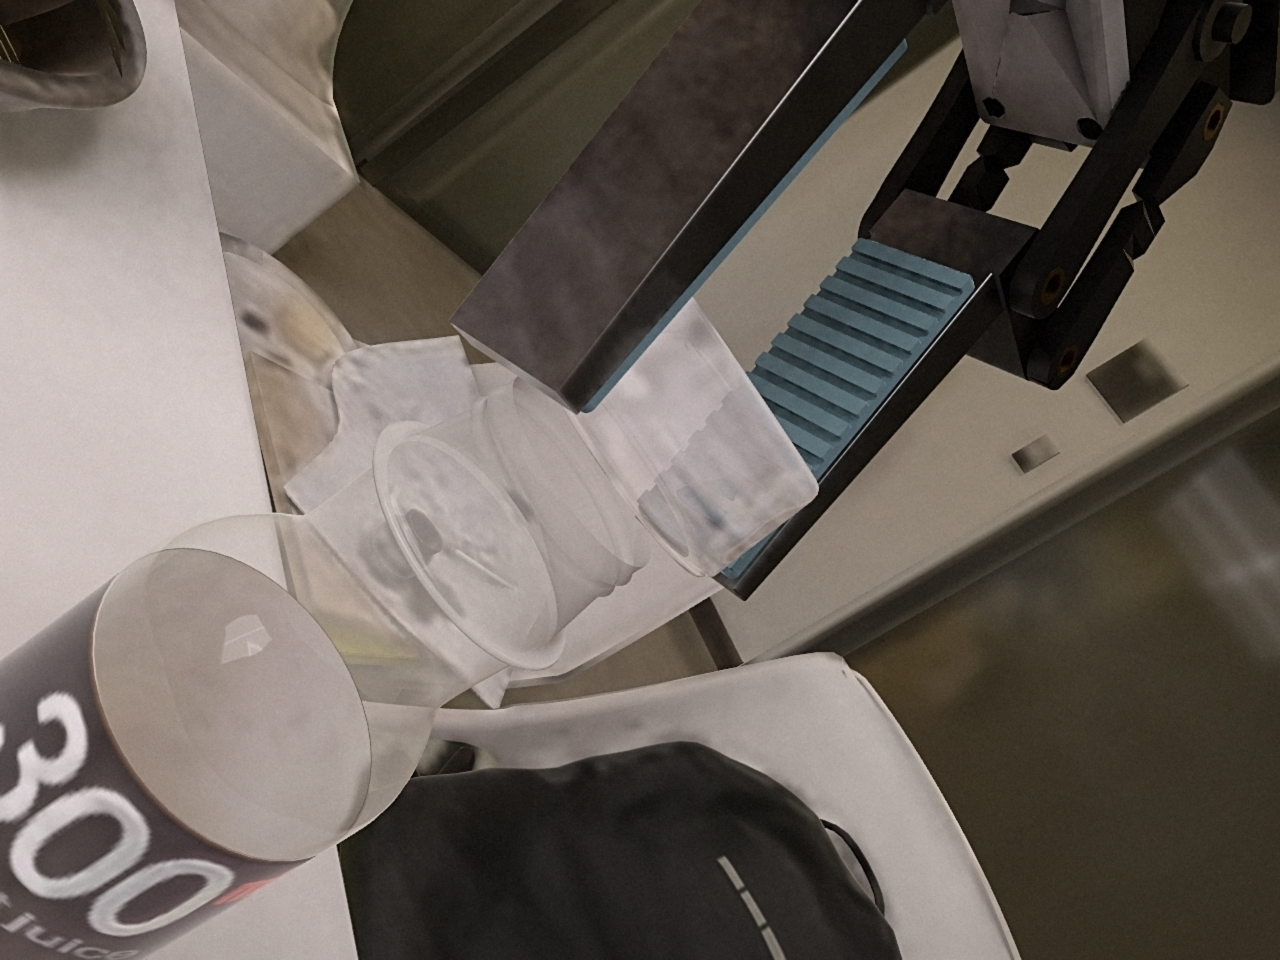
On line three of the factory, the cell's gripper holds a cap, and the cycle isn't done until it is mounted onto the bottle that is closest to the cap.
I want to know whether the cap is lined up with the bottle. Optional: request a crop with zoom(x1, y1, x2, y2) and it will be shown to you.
zoom(490, 290, 930, 730)
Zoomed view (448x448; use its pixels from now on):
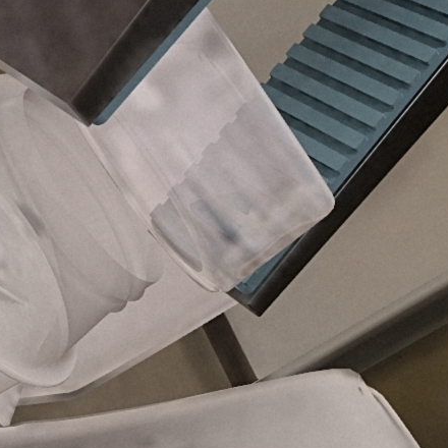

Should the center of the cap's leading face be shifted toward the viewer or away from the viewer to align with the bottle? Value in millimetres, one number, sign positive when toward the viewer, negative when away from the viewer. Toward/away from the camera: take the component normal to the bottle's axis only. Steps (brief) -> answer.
Leading end at (131, 166), bottle at (79, 194)
Gap along the axis ≈ 8.8 mm
Pushed straight on, it lands at (79, 201)
Its miss has a component of 3.1 px toward the viewer
Scale that way ≈ 2.12 px/mm
Offset = 3.1 / 2.12 = 1.5 mm
Answer: -1.5

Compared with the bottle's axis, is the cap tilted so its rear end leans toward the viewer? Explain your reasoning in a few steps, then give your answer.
Leading end at (131, 166)
20 mm back along its center line: (254, 82)
If it were straight, that would be at (254, 84)
The difference has a component of 1.4 px away from the viewer
At about 0.69 px/mm, that's 1.4 / 0.69 = 2.0 mm
Its rear end leans asin(2.0 / 20) = 6° that way, so its leading end points toward the viewer
Answer: no

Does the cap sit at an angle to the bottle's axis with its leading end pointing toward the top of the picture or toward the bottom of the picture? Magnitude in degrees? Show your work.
Leading end at (131, 166)
20 mm back along its center line: (254, 82)
If it were straight, that would be at (254, 84)
The difference has a component of 1.9 px toward the top of the picture
At about 7.58 px/mm, that's 1.9 / 7.58 = 0.3 mm
Its rear end leans asin(0.3 / 20) = 1° that way, so its leading end points toward the bottom of the picture
Answer: 1° down

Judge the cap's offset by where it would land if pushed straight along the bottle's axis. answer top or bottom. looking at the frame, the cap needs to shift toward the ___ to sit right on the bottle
top
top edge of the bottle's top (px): (10, 93)
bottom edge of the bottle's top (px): (146, 295)
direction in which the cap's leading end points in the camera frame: [-0.82, 0.56, 0.13]
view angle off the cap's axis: 82°
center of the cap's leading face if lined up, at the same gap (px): (130, 160)
